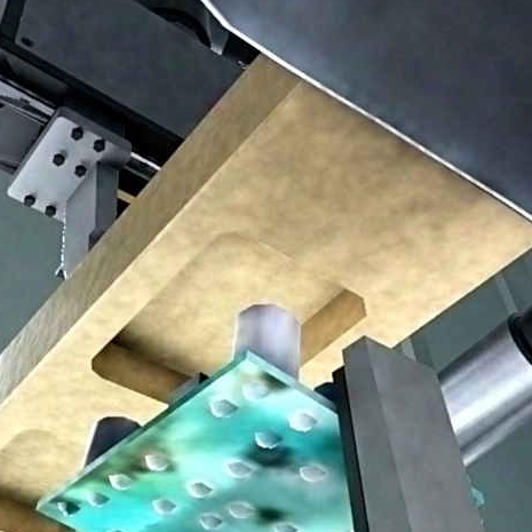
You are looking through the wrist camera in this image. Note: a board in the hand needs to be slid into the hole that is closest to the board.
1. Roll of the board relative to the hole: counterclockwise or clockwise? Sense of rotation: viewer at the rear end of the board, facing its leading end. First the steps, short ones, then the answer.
Across its leading end, its midline runs from (162, 366) to (324, 462)
Matched to the hole, that would run from (160, 368) to (326, 460)
So it's rolled about 2° clockwise
=> clockwise
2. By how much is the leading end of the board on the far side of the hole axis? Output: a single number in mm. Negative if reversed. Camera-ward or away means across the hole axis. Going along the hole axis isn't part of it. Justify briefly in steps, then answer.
Leading end at (246, 416), hole at (224, 339)
Gap along the axis ≈ 31.7 mm
Pushed straight in, it lands at (237, 277)
Its miss has a component of 61.2 px toward the camera
Scale that way ≈ 3.38 px/mm
Offset = 61.2 / 3.38 = 18.1 mm
=> -18.1
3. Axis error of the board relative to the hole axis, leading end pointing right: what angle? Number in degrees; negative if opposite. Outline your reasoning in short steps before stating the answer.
Leading end at (246, 416)
10 mm back along its center line: (242, 469)
If it were straight, that would be at (250, 470)
The difference has a component of 8.1 px left
At about 6.51 px/mm, that's 8.1 / 6.51 = 1.2 mm
Its rear end leans asin(1.2 / 10) = 7° that way, so its leading end points right
=> 7
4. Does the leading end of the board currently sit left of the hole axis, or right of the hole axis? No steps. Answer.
right
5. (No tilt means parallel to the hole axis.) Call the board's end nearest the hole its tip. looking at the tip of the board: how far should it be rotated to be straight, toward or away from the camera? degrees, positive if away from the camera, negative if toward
-2°
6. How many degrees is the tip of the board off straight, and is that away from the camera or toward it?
2°, away from the camera
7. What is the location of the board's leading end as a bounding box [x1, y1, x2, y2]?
[81, 289, 435, 509]
